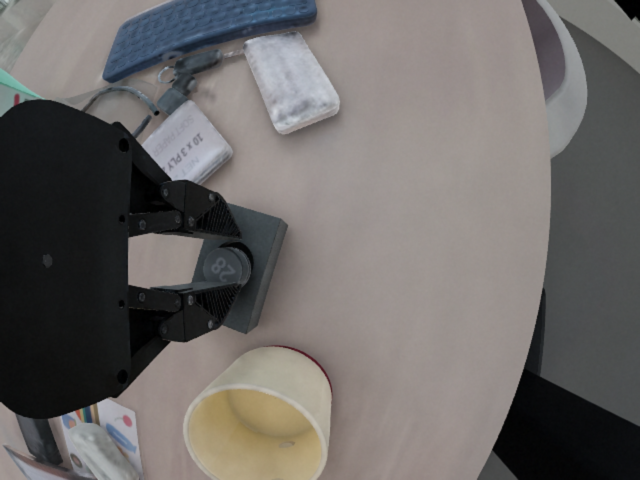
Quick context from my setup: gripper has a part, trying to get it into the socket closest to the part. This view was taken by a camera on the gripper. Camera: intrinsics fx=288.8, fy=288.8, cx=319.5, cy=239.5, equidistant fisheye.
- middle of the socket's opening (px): [232, 262]
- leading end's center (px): [231, 268]
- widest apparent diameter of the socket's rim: 44 px
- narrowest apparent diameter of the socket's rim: 41 px
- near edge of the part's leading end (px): [251, 269]
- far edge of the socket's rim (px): [212, 262]
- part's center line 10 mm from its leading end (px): [225, 269]
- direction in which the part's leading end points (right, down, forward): [0.06, 0.06, 1.00]
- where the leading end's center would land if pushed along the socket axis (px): [232, 268]

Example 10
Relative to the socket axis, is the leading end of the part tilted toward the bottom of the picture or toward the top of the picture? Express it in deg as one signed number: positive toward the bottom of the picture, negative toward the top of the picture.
-2
